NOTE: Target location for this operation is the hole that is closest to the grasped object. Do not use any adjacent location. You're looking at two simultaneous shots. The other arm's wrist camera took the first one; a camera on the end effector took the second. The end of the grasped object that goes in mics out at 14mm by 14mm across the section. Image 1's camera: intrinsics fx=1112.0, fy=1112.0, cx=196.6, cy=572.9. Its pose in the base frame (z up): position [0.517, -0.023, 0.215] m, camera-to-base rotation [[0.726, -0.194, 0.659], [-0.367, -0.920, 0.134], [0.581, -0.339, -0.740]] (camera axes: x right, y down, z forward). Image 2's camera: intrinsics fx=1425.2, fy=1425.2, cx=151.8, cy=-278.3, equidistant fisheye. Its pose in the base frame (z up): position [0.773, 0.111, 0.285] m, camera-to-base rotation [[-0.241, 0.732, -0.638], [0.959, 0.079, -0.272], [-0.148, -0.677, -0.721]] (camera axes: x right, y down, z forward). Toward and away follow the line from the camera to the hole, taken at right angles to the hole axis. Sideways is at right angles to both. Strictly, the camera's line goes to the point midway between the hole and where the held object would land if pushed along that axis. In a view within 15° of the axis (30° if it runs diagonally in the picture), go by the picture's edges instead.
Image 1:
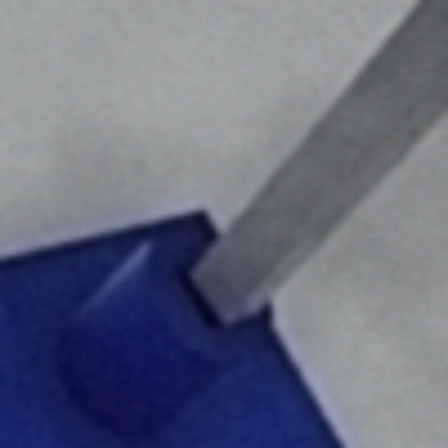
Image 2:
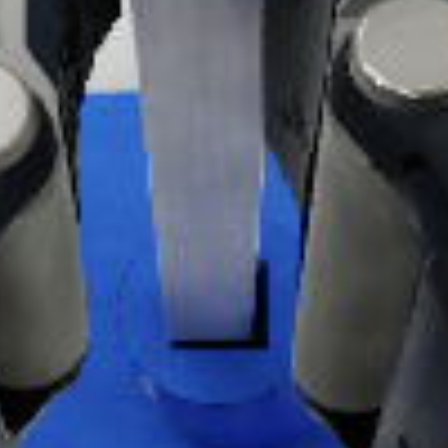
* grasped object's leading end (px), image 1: [223, 293]
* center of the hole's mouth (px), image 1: [213, 292]
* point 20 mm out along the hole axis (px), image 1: [269, 242]
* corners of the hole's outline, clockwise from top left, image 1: [174, 269], [217, 257], [250, 313], [209, 328]
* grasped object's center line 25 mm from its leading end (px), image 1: [290, 218]
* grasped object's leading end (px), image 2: [208, 301]
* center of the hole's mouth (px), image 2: [220, 305]
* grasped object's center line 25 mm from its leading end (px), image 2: [207, 252]
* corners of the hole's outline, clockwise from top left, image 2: [178, 265], [265, 263], [264, 346], [174, 347]
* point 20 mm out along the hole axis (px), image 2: [207, 264]
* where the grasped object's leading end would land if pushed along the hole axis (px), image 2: [210, 306]
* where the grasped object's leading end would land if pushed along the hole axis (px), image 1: [217, 298]

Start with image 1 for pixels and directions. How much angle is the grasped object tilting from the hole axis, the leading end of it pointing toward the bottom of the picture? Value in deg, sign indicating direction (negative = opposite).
6

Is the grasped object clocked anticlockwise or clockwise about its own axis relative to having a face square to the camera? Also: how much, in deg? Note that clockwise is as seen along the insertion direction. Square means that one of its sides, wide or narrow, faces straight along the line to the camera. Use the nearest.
17 degrees clockwise

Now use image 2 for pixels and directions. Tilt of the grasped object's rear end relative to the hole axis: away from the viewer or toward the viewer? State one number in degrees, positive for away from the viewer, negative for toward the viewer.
-4
